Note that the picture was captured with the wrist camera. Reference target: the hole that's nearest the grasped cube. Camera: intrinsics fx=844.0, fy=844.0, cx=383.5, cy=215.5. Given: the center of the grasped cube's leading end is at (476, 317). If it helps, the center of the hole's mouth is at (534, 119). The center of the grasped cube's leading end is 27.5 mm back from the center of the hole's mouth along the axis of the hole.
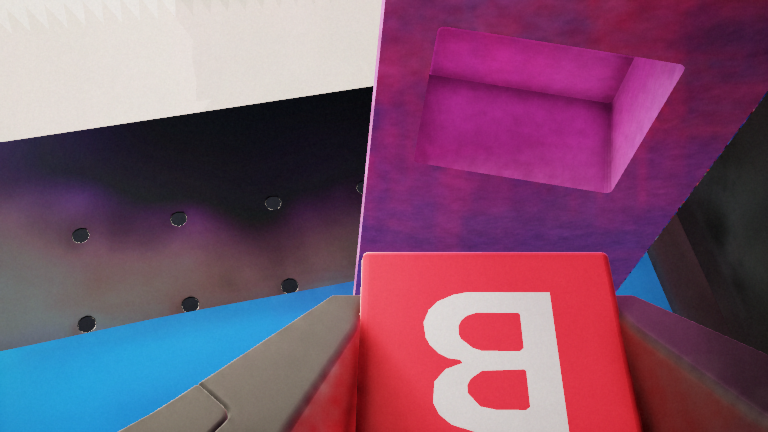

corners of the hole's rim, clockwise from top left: (438, 25), (687, 64), (610, 193), (412, 162)
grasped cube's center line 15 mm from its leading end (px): (483, 420)
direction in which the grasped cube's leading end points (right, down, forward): [0.01, -0.76, 0.65]
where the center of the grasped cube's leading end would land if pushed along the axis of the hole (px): (492, 150)
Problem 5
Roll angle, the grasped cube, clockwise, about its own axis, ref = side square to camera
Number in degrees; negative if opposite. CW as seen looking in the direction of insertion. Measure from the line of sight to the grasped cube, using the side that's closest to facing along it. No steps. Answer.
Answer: +6
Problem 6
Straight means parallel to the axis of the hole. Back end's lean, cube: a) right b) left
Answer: a
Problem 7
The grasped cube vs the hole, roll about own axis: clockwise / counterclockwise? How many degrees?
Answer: counterclockwise, 6°
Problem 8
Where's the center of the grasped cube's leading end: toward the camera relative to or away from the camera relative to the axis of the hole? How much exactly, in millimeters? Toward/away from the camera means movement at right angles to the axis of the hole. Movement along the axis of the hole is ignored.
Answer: away, 8.4 mm
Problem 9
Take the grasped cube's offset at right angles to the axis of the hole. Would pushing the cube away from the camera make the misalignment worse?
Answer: Yes
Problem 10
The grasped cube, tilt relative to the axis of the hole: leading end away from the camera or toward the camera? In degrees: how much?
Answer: away, 10°
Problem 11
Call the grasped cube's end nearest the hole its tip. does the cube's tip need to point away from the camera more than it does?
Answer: no
